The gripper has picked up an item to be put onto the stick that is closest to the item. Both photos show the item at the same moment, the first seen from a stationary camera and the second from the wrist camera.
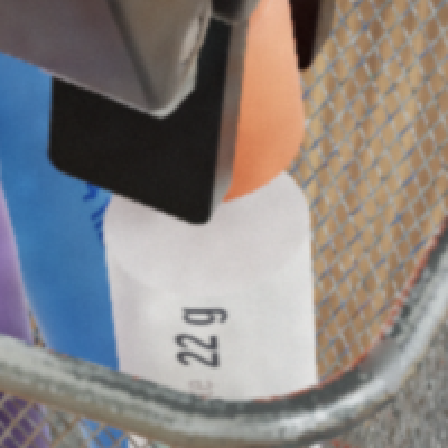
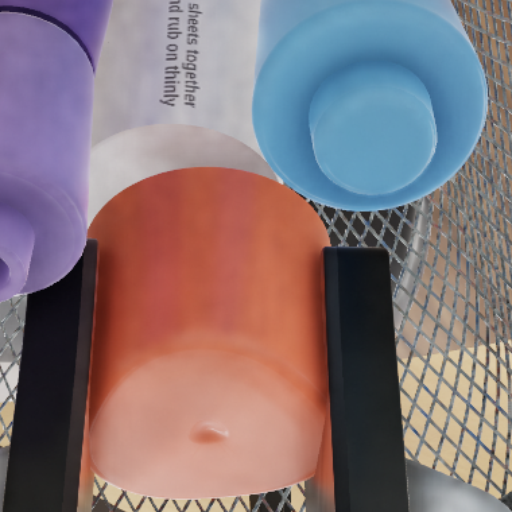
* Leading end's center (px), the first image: [193, 132]
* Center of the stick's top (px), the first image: [206, 219]
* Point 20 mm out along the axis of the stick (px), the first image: [196, 105]
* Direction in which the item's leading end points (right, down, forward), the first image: [0.08, 0.73, 0.68]
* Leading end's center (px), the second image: [206, 257]
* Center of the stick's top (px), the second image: [173, 205]
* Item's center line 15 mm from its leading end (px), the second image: [207, 360]
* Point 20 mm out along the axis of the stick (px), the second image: [167, 335]
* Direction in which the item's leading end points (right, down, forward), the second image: [-0.01, -0.70, 0.72]
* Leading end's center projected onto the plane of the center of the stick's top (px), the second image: [208, 189]
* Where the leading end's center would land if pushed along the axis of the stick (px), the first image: [198, 192]
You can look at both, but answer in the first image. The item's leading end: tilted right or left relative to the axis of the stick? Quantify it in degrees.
1° right
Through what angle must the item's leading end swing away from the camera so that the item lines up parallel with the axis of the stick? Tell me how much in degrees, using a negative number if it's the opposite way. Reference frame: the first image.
2
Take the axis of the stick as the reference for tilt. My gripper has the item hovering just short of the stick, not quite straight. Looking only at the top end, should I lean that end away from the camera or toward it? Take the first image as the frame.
Toward the camera.
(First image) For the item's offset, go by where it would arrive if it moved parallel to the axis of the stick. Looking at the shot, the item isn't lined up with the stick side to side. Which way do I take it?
Right
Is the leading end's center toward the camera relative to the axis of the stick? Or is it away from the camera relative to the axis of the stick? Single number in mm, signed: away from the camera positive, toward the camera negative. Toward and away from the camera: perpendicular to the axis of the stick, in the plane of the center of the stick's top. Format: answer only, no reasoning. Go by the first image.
5
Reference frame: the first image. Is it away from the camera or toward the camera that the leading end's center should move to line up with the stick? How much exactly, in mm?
5 mm toward
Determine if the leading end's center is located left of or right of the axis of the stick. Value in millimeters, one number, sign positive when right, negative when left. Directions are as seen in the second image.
4
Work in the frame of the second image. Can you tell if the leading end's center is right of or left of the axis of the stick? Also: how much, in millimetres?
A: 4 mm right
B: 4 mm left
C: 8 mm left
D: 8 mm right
A
